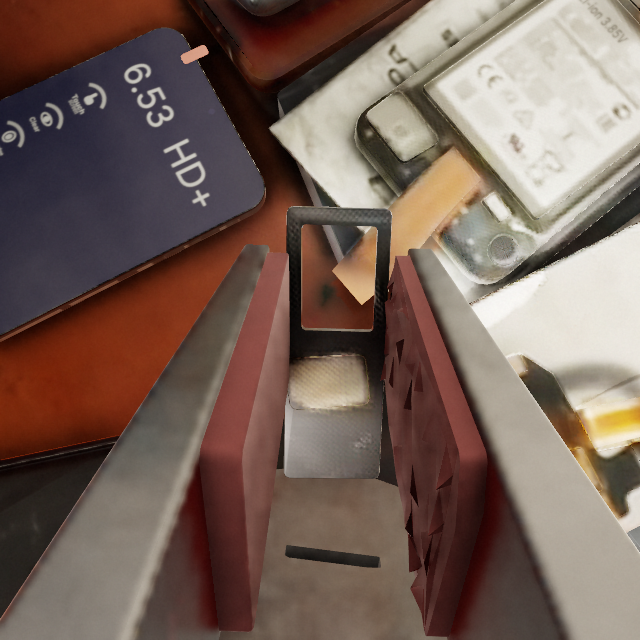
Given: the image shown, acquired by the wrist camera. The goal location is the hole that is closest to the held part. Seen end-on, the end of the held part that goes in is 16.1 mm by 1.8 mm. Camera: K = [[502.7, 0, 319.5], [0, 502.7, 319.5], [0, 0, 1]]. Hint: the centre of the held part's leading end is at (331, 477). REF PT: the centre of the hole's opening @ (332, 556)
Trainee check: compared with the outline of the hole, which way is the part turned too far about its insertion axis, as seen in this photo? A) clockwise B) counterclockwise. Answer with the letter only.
A
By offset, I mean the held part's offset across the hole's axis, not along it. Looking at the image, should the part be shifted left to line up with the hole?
No
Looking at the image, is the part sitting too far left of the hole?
Yes
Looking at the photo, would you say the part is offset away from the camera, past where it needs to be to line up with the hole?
No
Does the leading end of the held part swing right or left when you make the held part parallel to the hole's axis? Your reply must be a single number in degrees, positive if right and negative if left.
-6.2
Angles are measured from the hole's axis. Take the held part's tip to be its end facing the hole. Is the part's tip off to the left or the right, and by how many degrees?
The right, 6.2°
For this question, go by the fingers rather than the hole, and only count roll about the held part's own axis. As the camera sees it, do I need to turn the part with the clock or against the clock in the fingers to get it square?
against
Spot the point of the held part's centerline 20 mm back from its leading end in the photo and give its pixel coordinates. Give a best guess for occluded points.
(333, 364)
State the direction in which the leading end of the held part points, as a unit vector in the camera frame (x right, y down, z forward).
[-0.01, 0.98, 0.22]
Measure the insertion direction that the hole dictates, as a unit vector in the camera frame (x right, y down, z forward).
[-0.12, 0.97, 0.22]
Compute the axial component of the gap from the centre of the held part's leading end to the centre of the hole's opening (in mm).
17.8
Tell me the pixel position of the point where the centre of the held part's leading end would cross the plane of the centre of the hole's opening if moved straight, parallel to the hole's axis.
(318, 568)
